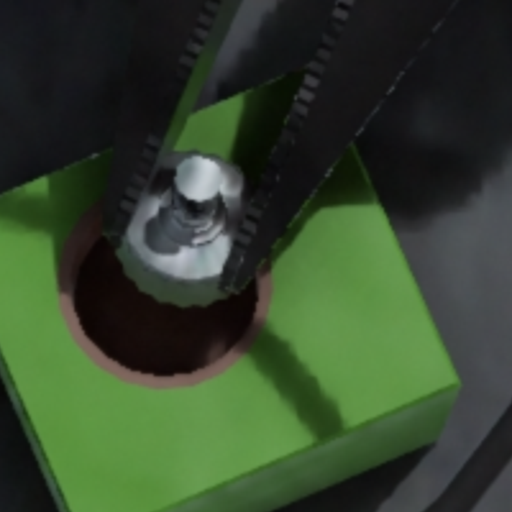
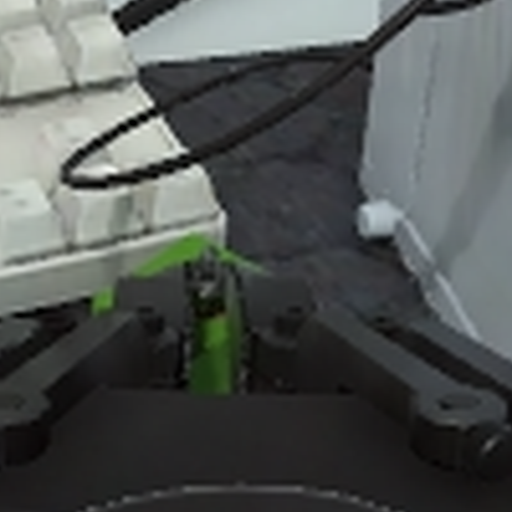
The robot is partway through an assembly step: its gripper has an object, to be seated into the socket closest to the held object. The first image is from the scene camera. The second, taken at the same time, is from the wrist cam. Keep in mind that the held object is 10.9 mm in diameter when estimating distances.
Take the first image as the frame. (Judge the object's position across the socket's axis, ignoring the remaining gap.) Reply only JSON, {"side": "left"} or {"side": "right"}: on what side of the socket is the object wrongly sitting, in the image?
{"side": "right"}

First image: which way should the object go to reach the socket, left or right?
left

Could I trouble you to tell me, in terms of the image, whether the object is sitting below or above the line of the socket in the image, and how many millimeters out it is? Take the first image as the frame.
Above, 2.5 mm

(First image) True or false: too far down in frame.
False

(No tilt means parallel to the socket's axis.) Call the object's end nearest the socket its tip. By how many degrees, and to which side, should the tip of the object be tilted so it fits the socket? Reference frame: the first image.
4° to the right

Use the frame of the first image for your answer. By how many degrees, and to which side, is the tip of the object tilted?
4° to the left

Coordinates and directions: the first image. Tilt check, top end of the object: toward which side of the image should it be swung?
Left

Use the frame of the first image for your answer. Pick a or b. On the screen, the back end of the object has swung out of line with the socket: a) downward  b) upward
b

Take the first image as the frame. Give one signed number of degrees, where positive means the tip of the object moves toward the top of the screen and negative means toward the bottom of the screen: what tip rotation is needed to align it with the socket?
10

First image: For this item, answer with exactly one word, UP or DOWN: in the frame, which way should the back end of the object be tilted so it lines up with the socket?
DOWN
